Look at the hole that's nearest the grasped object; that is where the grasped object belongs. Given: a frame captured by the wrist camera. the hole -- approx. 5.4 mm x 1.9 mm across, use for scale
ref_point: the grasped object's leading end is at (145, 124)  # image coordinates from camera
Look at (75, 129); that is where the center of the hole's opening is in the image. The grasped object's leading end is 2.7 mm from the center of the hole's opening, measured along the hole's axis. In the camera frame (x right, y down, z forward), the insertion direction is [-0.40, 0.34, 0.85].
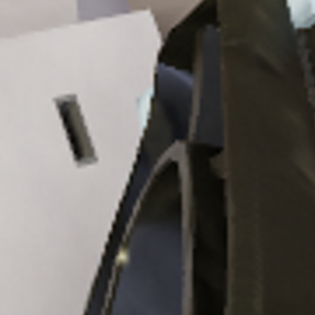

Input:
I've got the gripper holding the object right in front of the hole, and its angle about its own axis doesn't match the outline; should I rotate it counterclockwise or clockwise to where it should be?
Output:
Rotate it 11° counterclockwise.

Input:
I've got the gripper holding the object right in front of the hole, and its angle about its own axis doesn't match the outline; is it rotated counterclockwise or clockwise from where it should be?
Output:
It's rotated 11° clockwise from where it should be.
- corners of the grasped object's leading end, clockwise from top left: (134, 99), (147, 99), (155, 150), (143, 151)
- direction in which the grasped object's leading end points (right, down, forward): [-0.40, 0.33, 0.85]
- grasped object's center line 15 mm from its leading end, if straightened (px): (217, 63)
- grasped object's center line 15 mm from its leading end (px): (217, 64)
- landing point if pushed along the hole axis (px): (133, 134)
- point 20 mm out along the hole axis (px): (166, 46)

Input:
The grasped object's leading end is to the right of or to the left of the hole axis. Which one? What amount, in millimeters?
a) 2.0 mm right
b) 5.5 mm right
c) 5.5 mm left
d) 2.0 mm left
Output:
b

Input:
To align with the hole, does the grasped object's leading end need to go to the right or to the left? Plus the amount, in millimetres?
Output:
5.5 mm left
